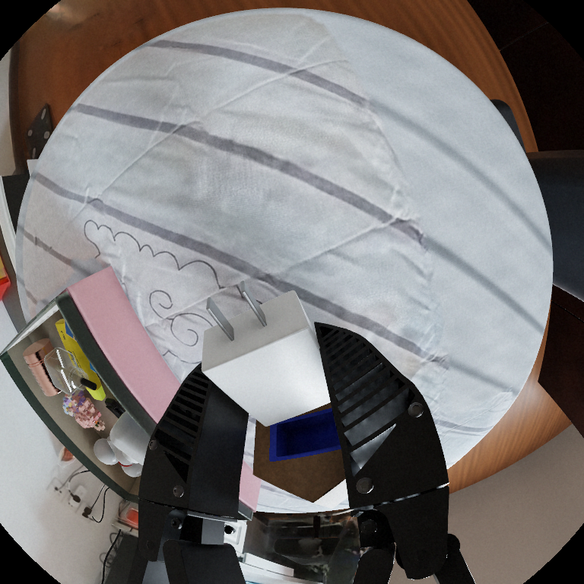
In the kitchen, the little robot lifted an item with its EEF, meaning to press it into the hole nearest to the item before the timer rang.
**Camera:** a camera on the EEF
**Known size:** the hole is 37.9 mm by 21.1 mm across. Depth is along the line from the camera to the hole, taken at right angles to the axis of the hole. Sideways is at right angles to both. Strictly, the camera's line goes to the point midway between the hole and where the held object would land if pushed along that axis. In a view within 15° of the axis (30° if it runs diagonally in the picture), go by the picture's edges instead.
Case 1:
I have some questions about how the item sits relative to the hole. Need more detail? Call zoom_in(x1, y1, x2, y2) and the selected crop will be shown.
zoom_in(110, 220, 410, 520)
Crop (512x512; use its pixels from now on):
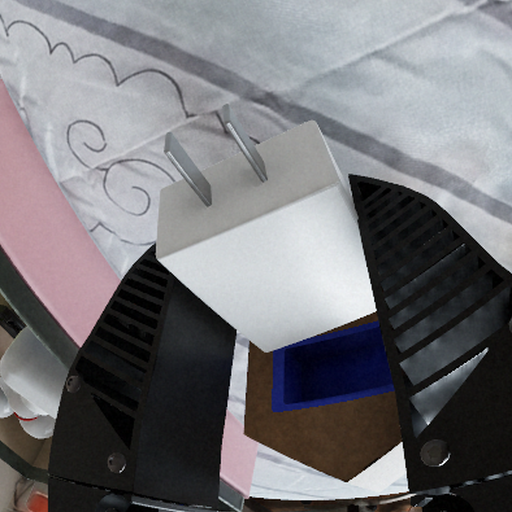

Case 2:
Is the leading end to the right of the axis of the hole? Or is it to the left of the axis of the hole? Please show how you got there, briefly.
Leading end at (322, 299), hole at (338, 365)
Gap along the axis ≈ 32.2 mm
Pushed straight in, it lands at (362, 347)
Its miss has a component of 29.8 px to the right
Scale that way ≈ 3.15 px/mm
Offset = 29.8 / 3.15 = 9.5 mm
So: right

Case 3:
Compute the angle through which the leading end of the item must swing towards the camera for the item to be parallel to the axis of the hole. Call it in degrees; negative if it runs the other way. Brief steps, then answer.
If it were straight, the item would be seen about 39° from end-on
It's seen about 34° from end-on
Its tail end leans 39 - 34 = 5° nearer to the camera, so its leading end points further from the camera
So: 5

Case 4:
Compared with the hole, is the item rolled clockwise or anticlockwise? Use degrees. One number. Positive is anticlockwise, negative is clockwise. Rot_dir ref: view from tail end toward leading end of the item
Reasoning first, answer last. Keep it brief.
Across its leading end, its midline runs from (259, 323) to (387, 272)
Matched to the hole, that would run from (258, 313) to (390, 282)
So it's rolled about 10° anticlockwise
So: 10

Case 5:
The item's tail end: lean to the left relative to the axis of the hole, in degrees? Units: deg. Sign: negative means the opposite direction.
0

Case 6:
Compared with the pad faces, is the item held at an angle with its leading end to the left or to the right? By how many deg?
right, 1 degree

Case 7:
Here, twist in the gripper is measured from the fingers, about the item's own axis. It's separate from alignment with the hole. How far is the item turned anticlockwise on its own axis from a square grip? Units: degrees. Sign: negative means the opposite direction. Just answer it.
11

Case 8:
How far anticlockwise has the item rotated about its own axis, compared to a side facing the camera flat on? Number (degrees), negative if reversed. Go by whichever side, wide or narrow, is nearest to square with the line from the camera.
-18

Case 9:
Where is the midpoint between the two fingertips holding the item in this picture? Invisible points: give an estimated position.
(288, 228)

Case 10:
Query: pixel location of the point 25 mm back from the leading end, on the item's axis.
(283, 249)

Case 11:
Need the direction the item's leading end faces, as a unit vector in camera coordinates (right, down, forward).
[0.36, 0.73, 0.58]

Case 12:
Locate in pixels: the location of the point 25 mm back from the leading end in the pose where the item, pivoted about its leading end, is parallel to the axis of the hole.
(278, 244)

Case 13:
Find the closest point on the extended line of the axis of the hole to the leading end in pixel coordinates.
(293, 320)
